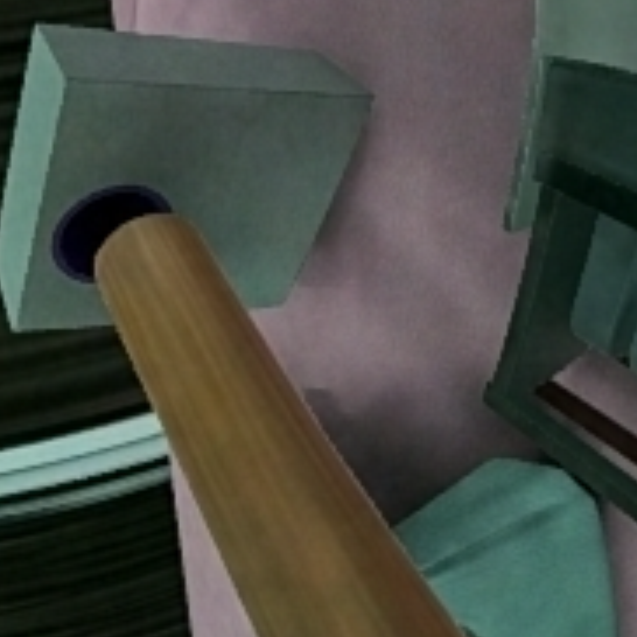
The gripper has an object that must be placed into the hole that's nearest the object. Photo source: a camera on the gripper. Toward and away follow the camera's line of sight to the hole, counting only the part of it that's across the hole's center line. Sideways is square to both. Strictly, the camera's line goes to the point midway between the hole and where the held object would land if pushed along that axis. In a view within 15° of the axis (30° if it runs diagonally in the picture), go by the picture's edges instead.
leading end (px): [146, 254]
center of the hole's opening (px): [113, 236]
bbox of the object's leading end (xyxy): [92, 209, 198, 294]
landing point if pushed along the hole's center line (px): [129, 222]
